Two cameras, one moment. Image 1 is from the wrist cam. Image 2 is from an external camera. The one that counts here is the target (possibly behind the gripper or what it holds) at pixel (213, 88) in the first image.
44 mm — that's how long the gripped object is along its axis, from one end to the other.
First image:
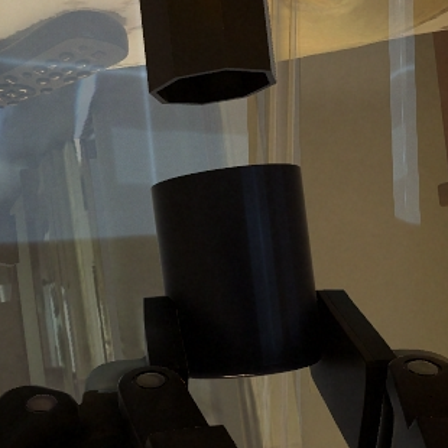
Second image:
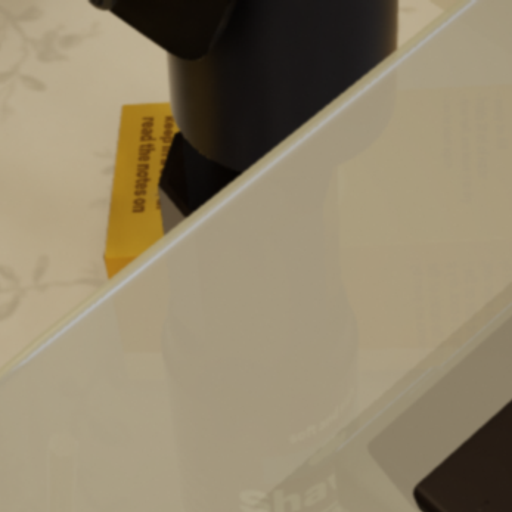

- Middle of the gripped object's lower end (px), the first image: [224, 178]
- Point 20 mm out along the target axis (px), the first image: [223, 176]
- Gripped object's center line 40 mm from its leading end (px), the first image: [246, 350]
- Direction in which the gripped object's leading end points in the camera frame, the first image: [-0.12, -0.99, 0.03]
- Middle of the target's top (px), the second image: [246, 169]
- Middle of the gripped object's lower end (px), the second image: [282, 93]
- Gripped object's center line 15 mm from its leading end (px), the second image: [280, 22]
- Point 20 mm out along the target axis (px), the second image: [240, 82]
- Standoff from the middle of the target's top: 19 mm
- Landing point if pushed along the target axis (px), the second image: [286, 178]
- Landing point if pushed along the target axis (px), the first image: [215, 95]
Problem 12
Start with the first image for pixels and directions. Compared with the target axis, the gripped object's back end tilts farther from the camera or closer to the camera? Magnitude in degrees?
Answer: Farther, 1°
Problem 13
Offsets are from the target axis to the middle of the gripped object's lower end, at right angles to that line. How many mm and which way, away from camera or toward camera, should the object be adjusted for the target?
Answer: 7 mm toward the camera.
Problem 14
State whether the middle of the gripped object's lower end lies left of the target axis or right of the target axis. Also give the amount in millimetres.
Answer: 0 mm
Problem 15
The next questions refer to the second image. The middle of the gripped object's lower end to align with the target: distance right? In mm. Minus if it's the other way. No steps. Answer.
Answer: -6
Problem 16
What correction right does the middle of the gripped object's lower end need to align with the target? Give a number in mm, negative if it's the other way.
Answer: -6
